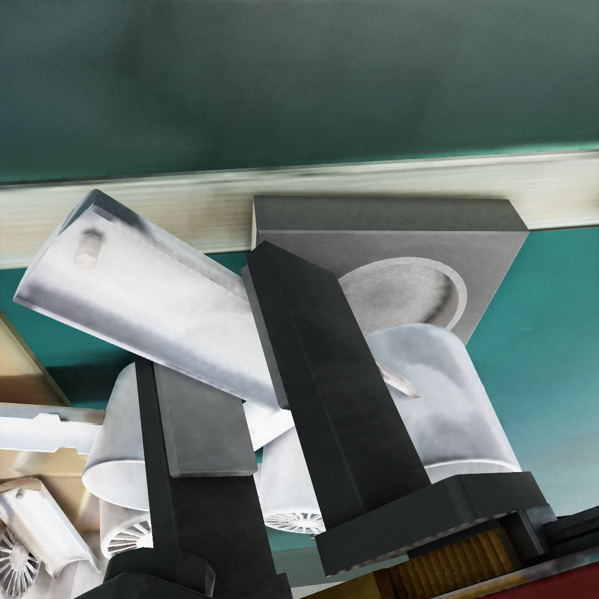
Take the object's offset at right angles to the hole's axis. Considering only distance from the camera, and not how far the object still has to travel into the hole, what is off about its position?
It is too far from the camera
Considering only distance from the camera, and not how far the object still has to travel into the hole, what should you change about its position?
Move it closer to the camera
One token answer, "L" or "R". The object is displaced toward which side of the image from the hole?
L
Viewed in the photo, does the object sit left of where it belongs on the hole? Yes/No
Yes
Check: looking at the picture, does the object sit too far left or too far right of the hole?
Too far left
